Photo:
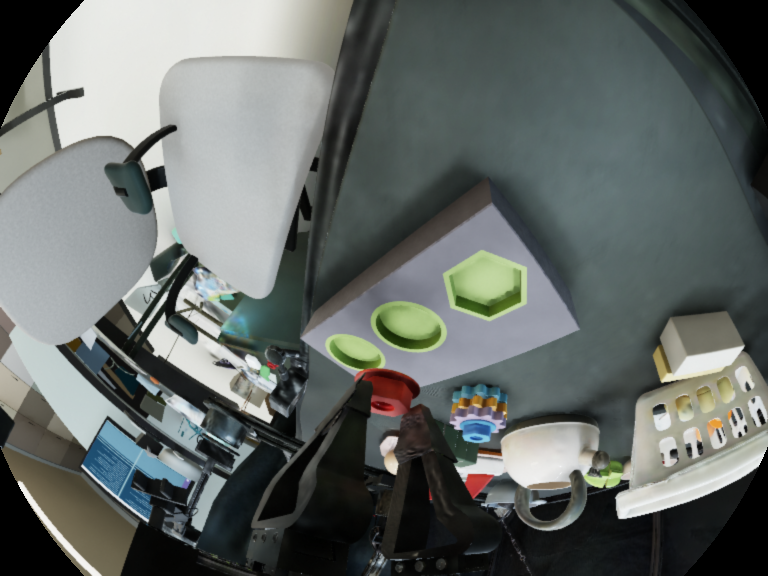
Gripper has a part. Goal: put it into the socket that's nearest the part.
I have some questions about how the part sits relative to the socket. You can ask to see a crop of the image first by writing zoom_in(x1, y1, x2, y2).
zoom_in(320, 290, 480, 450)
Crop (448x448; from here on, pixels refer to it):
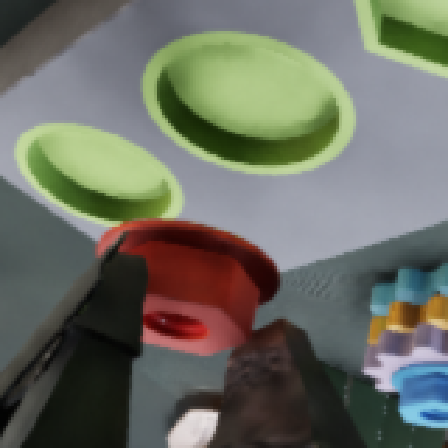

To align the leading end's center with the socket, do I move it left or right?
right

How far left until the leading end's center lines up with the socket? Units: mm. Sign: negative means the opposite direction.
-2.4

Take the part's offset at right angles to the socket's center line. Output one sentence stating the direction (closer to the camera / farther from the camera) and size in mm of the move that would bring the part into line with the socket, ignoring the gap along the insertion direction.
Move it 6.5 mm closer to the camera.

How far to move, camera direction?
6.5 mm toward the camera.
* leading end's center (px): (188, 264)
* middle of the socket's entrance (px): (246, 110)
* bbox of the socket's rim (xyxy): [156, 43, 339, 166]
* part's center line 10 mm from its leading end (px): (178, 312)
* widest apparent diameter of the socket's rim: 187 px
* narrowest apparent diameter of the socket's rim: 117 px
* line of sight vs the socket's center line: 52 deg
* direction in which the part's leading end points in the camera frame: [0.20, -0.68, 0.70]

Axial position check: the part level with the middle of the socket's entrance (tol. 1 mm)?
no
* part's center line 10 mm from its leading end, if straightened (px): (174, 310)
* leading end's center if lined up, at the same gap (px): (206, 252)
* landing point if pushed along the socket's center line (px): (230, 125)
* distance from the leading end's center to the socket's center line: 6.9 mm
